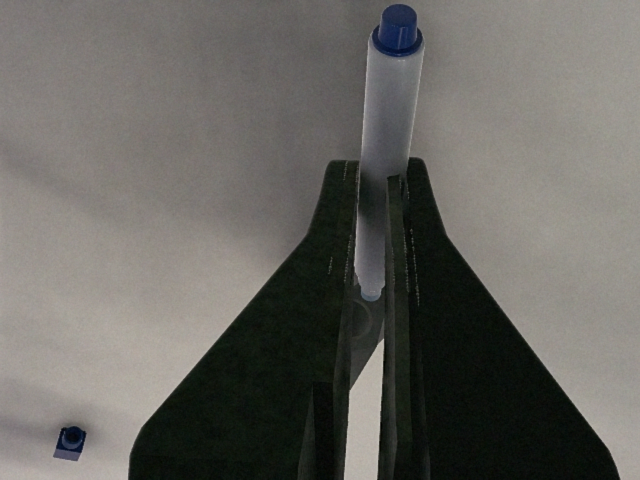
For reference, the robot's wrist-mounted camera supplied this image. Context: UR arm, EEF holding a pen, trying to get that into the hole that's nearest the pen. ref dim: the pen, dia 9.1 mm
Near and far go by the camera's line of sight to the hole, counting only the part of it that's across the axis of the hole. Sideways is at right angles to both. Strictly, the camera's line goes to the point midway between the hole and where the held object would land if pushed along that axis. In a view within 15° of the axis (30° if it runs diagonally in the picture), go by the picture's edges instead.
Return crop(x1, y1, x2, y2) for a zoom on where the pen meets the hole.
crop(310, 190, 470, 350)
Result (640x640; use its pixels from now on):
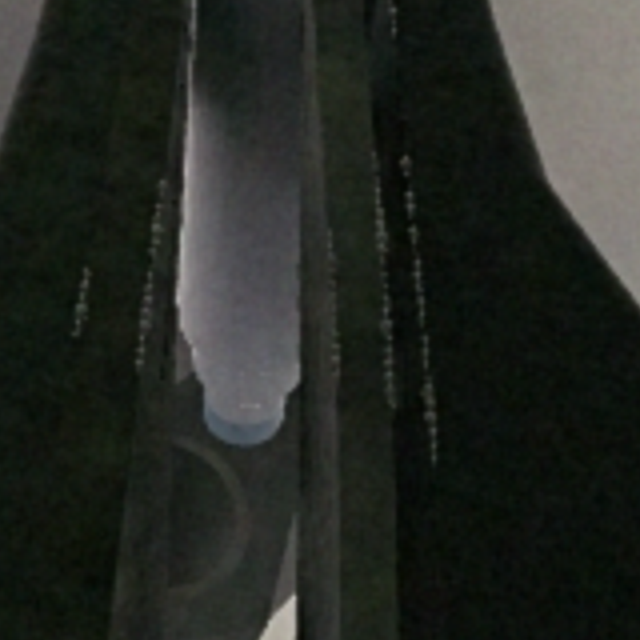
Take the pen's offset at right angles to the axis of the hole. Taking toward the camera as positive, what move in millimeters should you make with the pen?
3.3 mm
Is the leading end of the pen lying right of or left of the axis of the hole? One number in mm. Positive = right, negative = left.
2.6
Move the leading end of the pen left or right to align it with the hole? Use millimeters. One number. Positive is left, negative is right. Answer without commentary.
2.6
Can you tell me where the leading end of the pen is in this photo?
(239, 441)
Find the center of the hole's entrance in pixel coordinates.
(159, 513)
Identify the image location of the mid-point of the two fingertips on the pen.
(274, 110)
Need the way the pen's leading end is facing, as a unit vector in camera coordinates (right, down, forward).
[0.01, 0.55, 0.83]
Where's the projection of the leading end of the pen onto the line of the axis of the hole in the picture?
(183, 463)
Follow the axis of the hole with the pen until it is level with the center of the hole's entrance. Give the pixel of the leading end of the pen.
(213, 491)
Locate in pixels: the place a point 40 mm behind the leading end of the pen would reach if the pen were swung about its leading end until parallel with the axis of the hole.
(413, 103)
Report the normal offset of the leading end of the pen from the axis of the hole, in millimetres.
4.2 mm
